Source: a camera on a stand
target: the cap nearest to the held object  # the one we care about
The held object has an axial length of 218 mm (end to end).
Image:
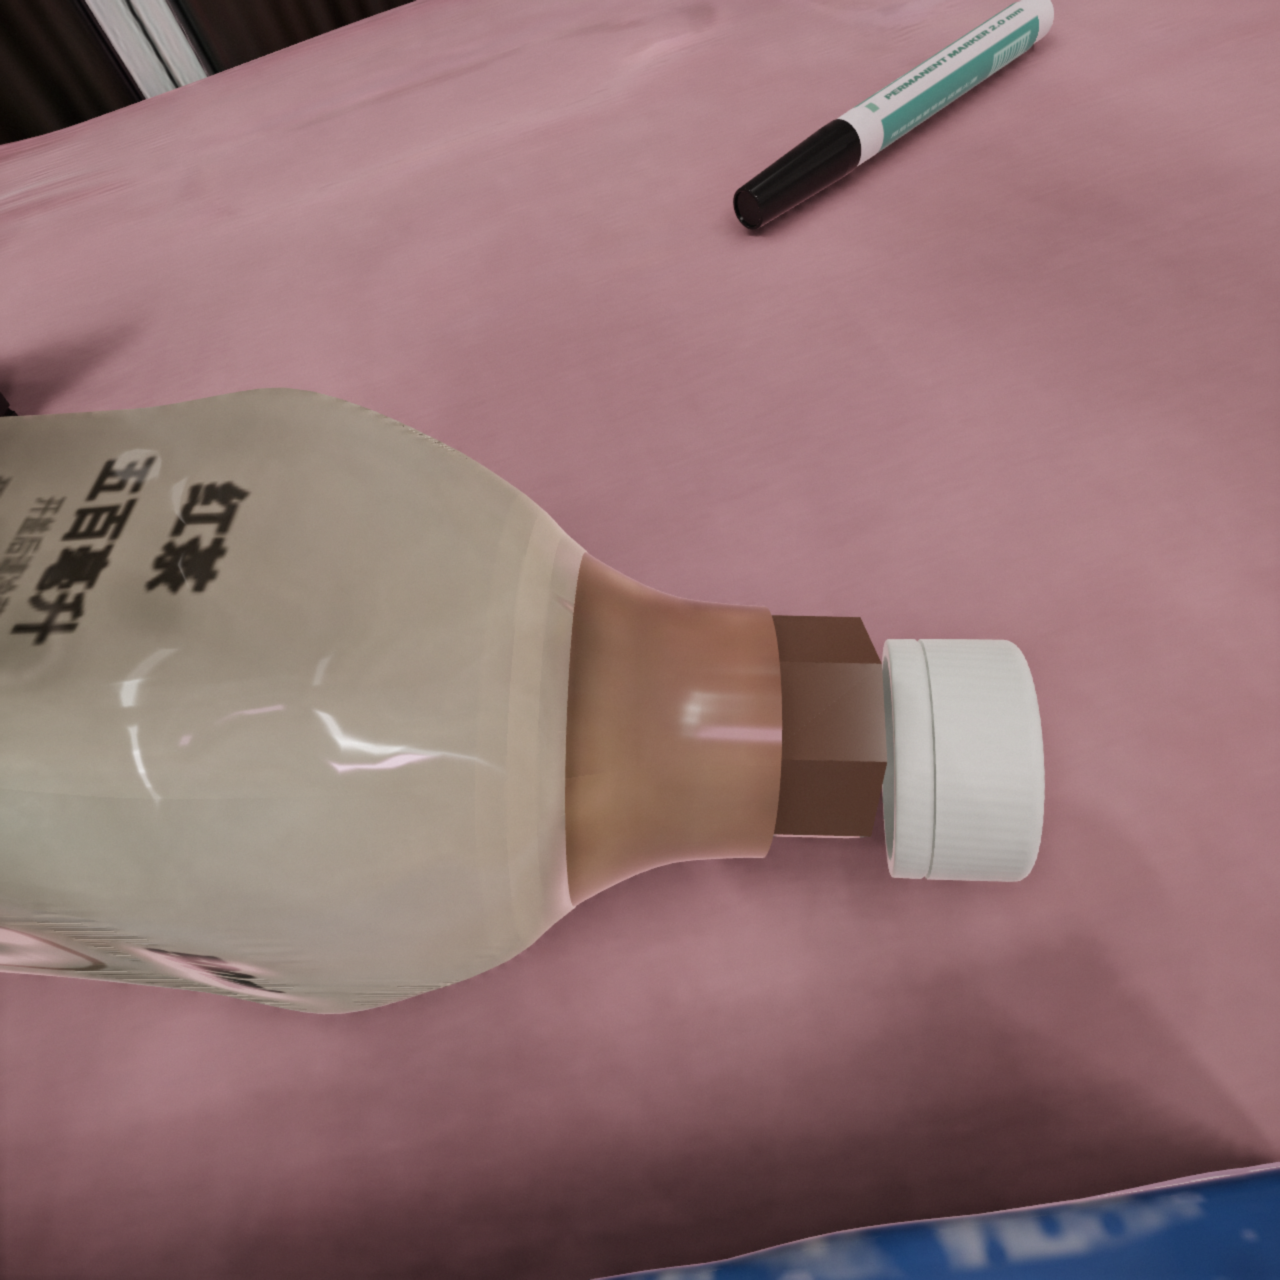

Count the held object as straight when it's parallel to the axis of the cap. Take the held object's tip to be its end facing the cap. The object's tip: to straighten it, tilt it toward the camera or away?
Toward, by 14°.
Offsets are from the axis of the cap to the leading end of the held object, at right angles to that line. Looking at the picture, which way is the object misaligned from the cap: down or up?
Up
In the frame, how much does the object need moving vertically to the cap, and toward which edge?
3.1 mm, toward the bottom edge
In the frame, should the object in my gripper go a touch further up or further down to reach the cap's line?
down
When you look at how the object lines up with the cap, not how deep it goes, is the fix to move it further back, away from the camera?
Yes
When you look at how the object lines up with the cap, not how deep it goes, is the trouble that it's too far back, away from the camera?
No
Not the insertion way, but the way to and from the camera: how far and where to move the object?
17.5 mm farther from the camera
